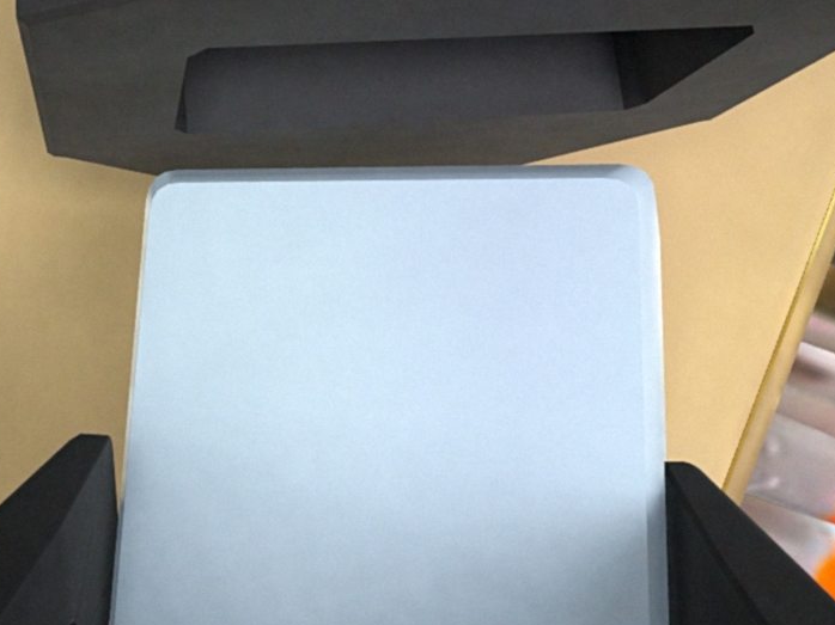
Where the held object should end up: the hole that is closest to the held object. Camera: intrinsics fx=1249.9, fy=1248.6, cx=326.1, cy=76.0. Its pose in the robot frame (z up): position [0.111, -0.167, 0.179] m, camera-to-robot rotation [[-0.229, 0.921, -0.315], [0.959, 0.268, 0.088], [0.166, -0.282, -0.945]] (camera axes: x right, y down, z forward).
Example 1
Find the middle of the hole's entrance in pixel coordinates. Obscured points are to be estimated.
(447, 83)

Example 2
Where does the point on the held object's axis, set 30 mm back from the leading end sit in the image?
(401, 513)

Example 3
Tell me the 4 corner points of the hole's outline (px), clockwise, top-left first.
(188, 48), (768, 24), (636, 109), (173, 134)

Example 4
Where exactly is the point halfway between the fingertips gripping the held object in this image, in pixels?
(379, 503)

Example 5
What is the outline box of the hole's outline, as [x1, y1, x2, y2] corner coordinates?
[173, 24, 768, 134]

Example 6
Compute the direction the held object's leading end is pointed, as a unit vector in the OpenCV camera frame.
[0.04, -0.96, 0.28]

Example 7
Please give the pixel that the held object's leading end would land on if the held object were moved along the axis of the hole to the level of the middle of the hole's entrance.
(399, 92)

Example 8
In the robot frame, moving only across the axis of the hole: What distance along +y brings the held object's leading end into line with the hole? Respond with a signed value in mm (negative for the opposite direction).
4

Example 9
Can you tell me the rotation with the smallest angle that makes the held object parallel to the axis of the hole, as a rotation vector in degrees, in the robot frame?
[0, -1, 8]

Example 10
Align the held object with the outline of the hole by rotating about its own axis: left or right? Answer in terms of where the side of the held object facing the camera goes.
right

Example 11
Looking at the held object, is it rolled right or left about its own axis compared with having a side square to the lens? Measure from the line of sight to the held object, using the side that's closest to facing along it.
left

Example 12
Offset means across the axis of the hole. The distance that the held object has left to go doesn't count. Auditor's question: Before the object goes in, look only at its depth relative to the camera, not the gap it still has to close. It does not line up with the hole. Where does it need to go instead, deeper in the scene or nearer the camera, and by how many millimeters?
Nearer the camera, 1 mm

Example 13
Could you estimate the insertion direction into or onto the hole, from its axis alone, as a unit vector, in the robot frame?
[-0.95, -0.32, 0.00]

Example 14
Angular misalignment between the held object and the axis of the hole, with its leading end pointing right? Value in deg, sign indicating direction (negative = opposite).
8

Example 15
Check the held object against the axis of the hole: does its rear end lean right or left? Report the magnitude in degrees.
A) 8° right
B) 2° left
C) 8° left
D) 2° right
C

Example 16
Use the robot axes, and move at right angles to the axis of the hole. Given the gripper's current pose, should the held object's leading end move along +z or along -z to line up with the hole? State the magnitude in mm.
+z, 2 mm

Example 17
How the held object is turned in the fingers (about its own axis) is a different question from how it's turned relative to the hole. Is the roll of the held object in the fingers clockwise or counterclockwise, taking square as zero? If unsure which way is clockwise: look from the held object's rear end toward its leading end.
counterclockwise

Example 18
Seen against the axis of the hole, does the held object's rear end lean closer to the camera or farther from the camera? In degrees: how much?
closer, 1°

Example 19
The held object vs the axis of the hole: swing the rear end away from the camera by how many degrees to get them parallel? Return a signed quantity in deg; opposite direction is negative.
1
